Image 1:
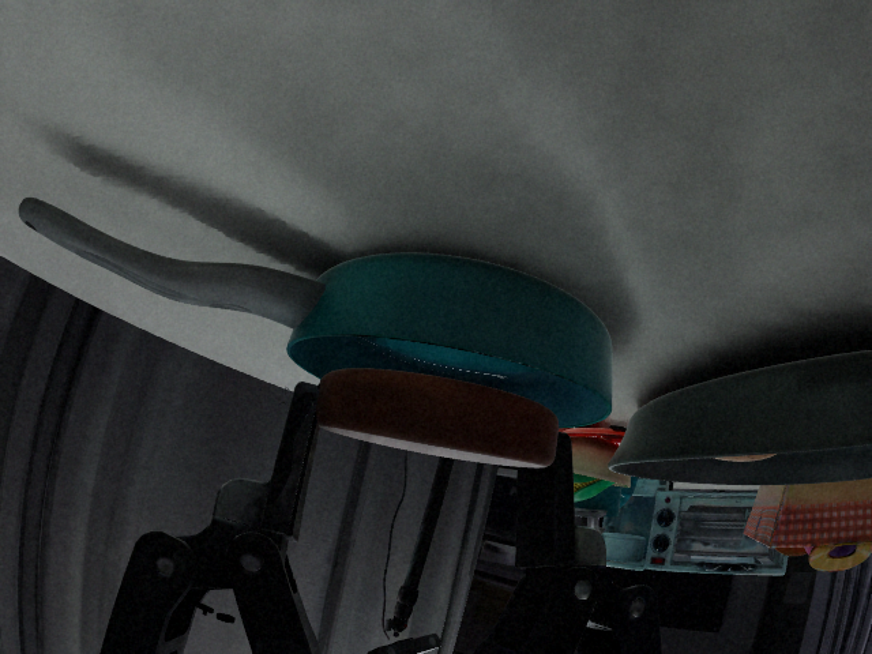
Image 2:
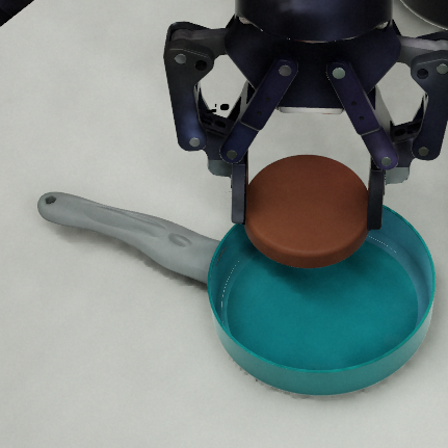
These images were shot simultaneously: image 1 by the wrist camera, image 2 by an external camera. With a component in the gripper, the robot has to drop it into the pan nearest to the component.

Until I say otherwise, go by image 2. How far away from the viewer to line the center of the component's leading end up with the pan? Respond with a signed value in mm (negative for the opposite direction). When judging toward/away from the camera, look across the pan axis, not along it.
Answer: -31.9
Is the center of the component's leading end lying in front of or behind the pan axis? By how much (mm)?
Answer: 31.9 mm behind
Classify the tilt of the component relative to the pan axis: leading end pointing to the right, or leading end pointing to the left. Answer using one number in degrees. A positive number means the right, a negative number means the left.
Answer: -1
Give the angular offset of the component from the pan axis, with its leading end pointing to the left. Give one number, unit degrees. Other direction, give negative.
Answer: 1
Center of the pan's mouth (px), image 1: (445,395)
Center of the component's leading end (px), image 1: (441,401)
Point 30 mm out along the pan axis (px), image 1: (428,479)
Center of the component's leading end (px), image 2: (307,219)
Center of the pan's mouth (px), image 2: (321,278)
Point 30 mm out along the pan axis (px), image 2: (320,241)
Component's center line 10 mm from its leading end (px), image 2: (307,206)
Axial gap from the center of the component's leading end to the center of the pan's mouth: 8.1 mm
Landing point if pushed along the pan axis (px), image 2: (308,229)
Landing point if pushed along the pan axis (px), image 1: (447,373)
